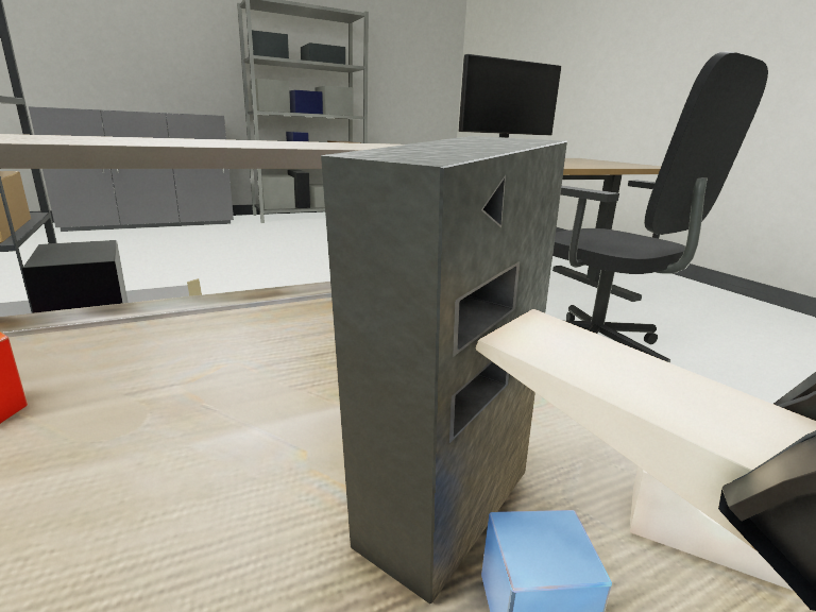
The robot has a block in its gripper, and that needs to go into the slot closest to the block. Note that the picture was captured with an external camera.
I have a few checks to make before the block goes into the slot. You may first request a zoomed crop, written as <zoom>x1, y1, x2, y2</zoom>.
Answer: <zoom>316, 70, 816, 570</zoom>
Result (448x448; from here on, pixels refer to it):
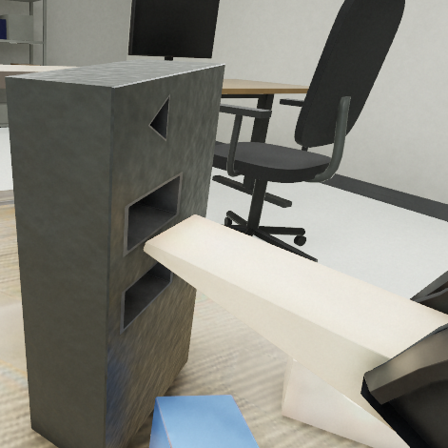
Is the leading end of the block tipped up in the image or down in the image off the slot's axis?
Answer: Up
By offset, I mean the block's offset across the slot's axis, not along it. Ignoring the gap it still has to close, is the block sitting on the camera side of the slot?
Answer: No
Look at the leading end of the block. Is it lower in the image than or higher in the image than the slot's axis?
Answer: Lower
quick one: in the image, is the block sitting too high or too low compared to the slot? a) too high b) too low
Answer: b
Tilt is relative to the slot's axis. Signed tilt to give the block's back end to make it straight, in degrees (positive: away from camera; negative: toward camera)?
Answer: +3°
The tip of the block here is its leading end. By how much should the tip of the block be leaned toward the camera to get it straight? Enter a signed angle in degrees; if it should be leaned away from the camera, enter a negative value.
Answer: 3°
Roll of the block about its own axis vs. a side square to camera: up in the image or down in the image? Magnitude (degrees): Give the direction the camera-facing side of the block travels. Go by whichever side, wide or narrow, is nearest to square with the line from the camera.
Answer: Down, 32 degrees
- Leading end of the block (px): (169, 230)
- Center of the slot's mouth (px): (155, 210)
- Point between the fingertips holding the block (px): (426, 384)
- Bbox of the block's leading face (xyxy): [141, 213, 194, 250]
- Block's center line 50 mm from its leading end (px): (329, 316)
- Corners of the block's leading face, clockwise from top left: (143, 239), (194, 213), (191, 222), (141, 250)
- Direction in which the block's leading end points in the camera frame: [-0.71, -0.41, 0.57]
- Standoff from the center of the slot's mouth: 5.1 mm
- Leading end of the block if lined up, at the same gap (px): (169, 214)
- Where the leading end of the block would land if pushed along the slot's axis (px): (155, 226)
